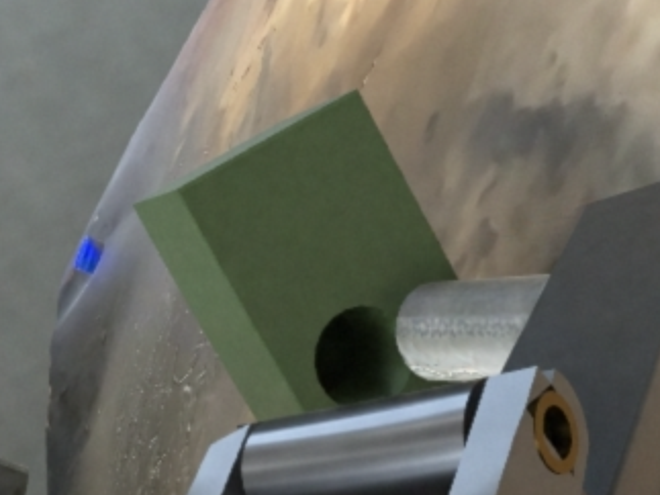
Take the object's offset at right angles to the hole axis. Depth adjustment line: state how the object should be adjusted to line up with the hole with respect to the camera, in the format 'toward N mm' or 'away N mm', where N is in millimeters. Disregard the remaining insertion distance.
toward 10.8 mm
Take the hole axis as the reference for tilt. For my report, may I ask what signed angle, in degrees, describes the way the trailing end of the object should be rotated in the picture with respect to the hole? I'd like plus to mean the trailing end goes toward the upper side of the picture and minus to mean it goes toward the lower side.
-5°
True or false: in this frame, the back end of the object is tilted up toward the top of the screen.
True
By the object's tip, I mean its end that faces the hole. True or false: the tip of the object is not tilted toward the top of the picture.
True
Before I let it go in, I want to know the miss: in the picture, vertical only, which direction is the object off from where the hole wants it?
Up
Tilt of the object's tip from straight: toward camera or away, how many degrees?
Toward, 16°
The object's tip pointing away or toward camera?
toward
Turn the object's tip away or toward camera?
away
